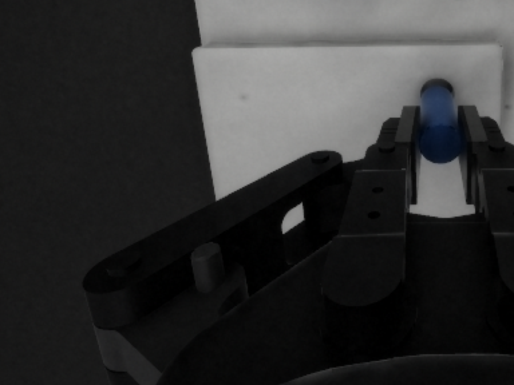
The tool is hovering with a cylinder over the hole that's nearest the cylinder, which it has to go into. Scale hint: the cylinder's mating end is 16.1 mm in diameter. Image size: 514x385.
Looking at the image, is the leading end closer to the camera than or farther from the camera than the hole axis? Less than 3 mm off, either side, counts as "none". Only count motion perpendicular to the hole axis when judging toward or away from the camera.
none

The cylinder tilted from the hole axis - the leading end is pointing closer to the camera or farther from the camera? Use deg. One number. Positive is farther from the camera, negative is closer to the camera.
1

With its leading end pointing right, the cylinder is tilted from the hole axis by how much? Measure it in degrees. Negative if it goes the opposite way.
0

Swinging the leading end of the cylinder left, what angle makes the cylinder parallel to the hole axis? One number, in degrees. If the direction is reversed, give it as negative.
0
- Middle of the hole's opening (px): (437, 94)
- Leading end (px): (436, 101)
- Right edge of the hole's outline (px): (454, 94)
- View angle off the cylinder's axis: 18 deg
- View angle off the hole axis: 18 deg
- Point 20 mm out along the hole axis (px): (437, 108)
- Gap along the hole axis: 3.0 mm
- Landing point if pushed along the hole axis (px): (436, 99)
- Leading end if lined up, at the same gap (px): (437, 96)
